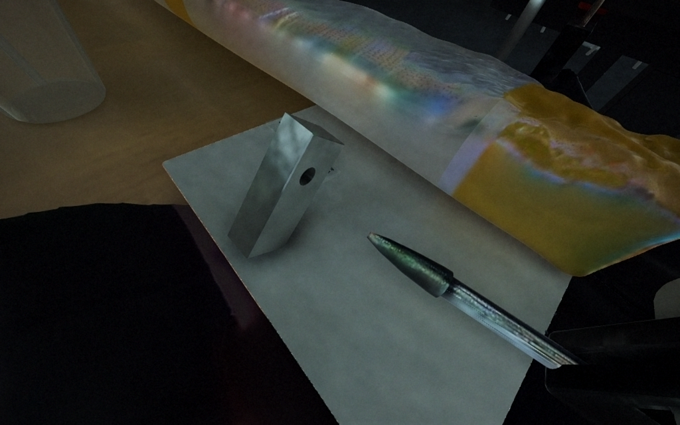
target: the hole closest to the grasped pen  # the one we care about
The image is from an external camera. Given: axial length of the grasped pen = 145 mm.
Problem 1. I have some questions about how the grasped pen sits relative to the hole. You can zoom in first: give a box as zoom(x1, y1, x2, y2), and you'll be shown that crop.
zoom(290, 90, 500, 300)
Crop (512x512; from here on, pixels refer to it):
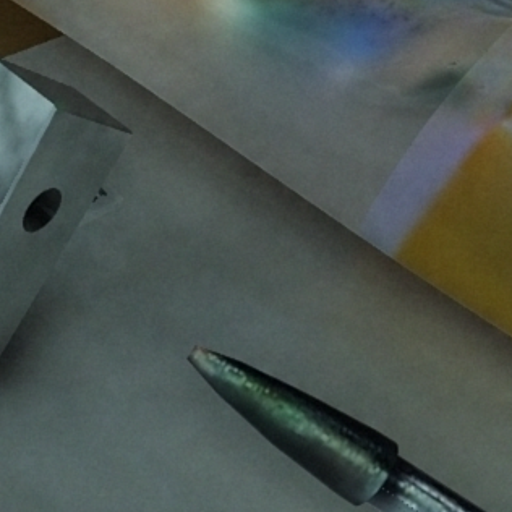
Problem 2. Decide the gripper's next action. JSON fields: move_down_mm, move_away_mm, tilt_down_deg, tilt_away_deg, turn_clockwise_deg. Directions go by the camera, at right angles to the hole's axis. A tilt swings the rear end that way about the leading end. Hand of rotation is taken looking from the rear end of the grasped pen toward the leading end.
{"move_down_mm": -1.2, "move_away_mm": -1.5, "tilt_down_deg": 9, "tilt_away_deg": -9, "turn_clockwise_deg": 0}
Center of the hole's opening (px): (42, 210)
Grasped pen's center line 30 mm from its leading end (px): (380, 474)
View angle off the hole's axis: 59°
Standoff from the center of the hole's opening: 32.5 mm
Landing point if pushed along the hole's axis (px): (41, 219)
